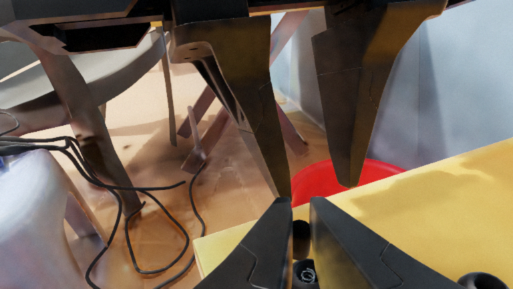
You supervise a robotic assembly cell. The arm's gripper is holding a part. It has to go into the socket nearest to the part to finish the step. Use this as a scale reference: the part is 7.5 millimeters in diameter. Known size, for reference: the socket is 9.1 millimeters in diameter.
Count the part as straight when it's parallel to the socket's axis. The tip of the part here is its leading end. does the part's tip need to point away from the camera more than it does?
no
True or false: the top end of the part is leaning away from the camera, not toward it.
False
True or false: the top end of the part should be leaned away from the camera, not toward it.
True
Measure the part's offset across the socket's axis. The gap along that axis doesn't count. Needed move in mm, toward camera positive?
1.6 mm
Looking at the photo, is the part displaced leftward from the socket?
Yes
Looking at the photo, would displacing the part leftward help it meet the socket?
No
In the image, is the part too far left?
Yes
